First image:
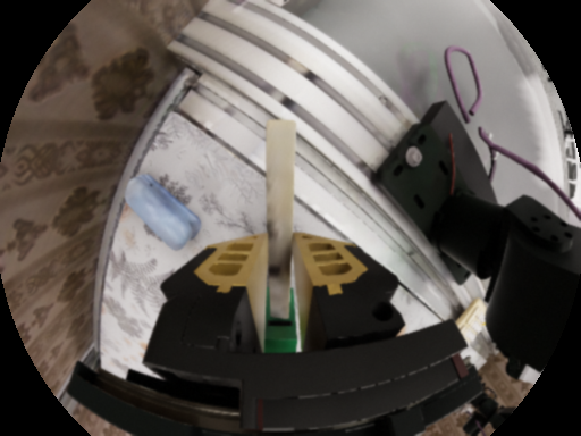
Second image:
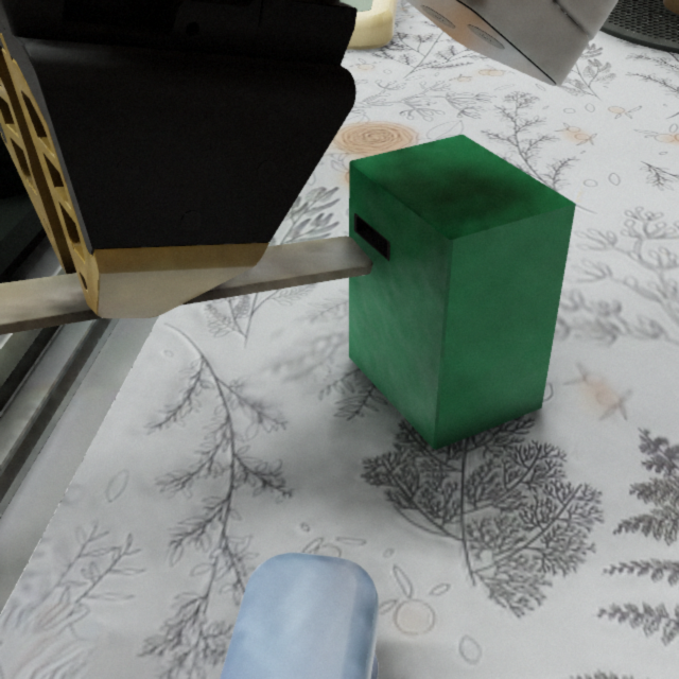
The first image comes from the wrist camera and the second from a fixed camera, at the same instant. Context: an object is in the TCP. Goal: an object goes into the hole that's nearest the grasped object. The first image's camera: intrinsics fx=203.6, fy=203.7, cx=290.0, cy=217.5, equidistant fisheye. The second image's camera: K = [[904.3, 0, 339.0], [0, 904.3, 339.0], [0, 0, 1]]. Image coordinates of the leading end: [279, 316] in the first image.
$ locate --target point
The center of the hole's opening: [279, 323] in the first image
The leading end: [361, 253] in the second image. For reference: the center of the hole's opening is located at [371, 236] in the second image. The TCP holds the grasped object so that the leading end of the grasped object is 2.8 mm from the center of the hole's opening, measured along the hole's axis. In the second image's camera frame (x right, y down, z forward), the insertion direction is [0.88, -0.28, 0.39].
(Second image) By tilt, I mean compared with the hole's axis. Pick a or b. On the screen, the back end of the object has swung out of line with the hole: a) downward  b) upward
b
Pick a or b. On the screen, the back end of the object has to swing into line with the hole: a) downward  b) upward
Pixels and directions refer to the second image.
a
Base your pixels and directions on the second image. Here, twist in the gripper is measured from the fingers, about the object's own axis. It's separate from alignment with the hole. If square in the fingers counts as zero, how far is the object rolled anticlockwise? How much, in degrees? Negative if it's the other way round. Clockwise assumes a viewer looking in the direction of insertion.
-10.0
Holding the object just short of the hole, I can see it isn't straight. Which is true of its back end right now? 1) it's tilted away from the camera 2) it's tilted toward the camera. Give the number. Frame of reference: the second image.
2
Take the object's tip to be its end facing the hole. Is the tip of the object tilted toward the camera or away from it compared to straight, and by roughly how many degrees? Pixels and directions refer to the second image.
Away from the camera, 5.5°
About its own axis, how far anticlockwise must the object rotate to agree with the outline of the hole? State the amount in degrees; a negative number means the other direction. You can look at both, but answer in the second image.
8.6
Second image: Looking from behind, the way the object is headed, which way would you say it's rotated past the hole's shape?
Clockwise.
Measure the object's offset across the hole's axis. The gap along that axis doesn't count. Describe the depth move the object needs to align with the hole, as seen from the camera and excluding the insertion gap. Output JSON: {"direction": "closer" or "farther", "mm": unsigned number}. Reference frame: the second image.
{"direction": "closer", "mm": 3}
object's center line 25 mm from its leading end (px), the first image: [279, 294]
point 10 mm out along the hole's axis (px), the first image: [279, 314]
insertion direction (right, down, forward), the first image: [-0.04, 0.96, 0.28]
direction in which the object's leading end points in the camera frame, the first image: [-0.03, 0.91, 0.42]
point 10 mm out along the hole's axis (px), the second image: [337, 245]
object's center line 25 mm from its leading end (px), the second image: [275, 266]
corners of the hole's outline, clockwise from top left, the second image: [356, 215], [387, 241], [386, 258], [356, 231]
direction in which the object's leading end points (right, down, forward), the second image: [0.86, -0.17, 0.48]
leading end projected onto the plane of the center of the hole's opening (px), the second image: [371, 251]
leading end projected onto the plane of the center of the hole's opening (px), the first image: [279, 319]
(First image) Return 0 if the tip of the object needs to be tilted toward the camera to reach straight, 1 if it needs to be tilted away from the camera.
0
